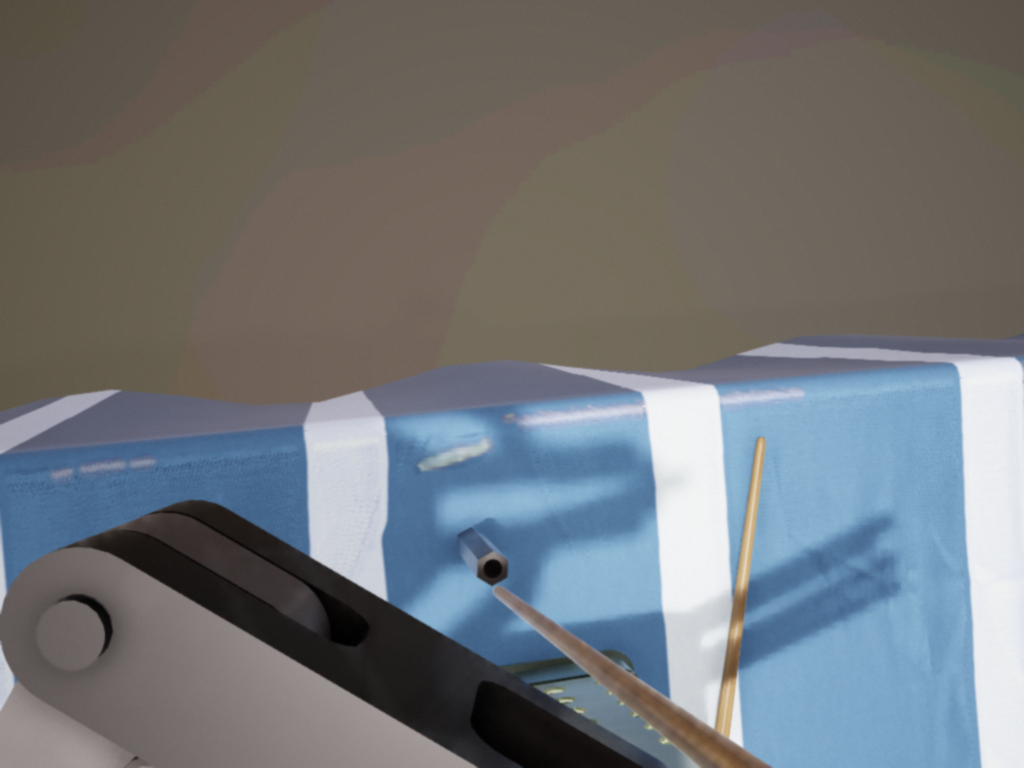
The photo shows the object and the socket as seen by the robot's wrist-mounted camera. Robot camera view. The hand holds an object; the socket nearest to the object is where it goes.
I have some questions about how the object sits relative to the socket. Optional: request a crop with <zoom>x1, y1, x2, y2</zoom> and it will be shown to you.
<zoom>460, 520, 560, 620</zoom>
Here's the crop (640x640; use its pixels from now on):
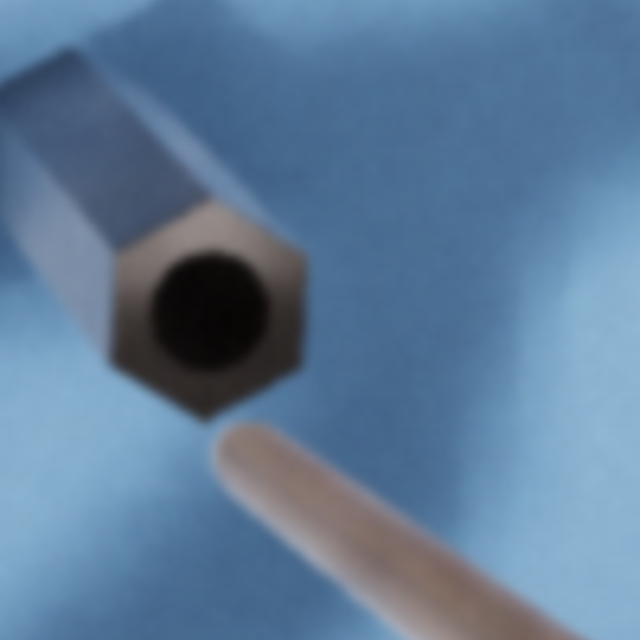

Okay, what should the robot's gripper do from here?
Swing the object's rear end 6 degrees left, pivoting on its leading end. Move the object 0.7 mm right and 4.4 mm toward the top of the picture. Then guide it straight in.

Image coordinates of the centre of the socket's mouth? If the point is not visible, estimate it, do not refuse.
[209, 311]

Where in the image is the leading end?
[238, 450]

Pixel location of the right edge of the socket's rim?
[269, 309]

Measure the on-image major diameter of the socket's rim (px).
123

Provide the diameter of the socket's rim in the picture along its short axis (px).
118

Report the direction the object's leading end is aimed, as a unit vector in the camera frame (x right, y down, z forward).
[-0.28, 0.00, 0.96]

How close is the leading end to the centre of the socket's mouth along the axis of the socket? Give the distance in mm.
Unclear from nearly end-on: probably 0 to 30 mm. A side view would help.

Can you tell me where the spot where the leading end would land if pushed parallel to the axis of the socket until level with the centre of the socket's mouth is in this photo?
[196, 397]
